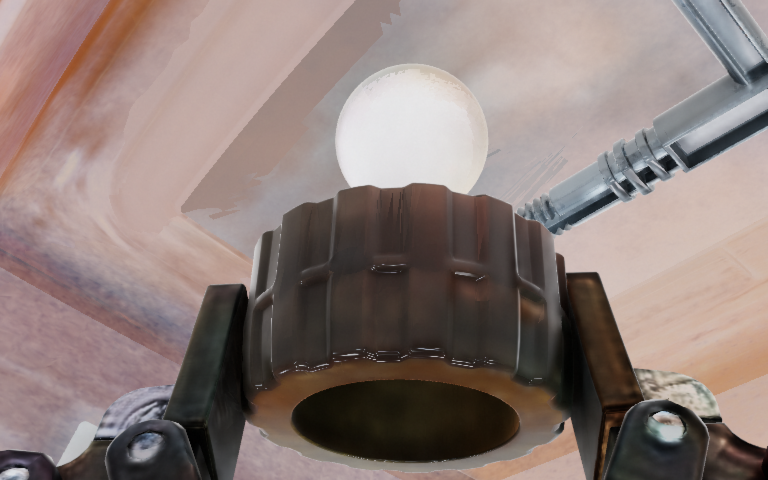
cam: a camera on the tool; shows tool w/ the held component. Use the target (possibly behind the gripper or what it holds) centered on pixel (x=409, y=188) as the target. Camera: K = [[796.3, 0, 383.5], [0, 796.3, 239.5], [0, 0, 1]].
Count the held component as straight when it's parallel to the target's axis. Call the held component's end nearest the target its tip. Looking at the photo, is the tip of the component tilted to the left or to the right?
To the left.
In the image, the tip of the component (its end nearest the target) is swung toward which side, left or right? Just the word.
left
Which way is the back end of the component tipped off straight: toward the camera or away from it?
The back end is tipped away from the camera.
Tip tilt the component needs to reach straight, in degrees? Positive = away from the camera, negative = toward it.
+13.6°
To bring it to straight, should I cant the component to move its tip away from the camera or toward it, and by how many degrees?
Tip away from the camera, 13.6°
